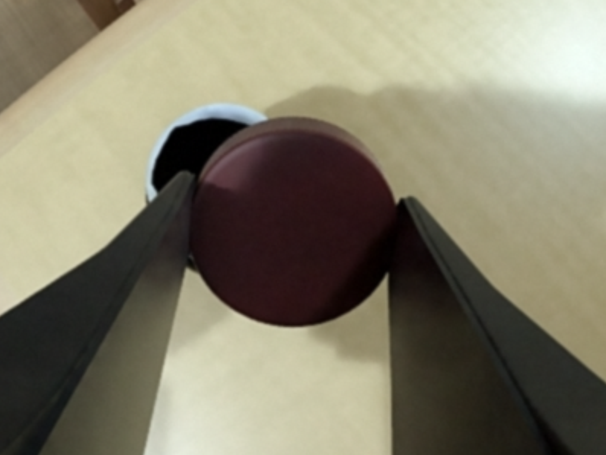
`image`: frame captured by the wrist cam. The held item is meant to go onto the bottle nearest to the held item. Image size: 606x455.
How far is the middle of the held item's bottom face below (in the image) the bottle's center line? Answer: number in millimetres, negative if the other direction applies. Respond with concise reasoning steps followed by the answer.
Lower end at (292, 215), bottle at (220, 176)
Gap along the axis ≈ 17.8 mm
Pushed straight on, it lands at (292, 225)
Its miss has a component of 49.6 px toward the bottom of the picture
Scale that way ≈ 4.26 px/mm
Offset = 49.6 / 4.26 = 11.6 mm
=> 11.6
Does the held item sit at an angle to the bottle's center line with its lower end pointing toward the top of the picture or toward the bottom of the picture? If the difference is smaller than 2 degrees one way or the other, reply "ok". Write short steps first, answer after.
Lower end at (292, 215)
10 mm back along its center line: (293, 232)
If it were straight, that would be at (292, 207)
The difference has a component of 24.2 px toward the bottom of the picture
At about 5.28 px/mm, that's 24.2 / 5.28 = 4.6 mm
Its upper end leans asin(4.6 / 10) = 27° that way, so its lower end points toward the top of the picture
=> Up
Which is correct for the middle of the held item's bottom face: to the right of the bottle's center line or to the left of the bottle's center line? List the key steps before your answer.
Lower end at (292, 215), bottle at (220, 176)
Gap along the axis ≈ 17.8 mm
Pushed straight on, it lands at (292, 225)
Its miss has a component of 72.2 px to the right
Scale that way ≈ 4.32 px/mm
Offset = 72.2 / 4.32 = 16.7 mm
=> Right
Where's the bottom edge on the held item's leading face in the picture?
(293, 304)
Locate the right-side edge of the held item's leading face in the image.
(392, 213)
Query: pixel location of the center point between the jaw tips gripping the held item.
(290, 196)
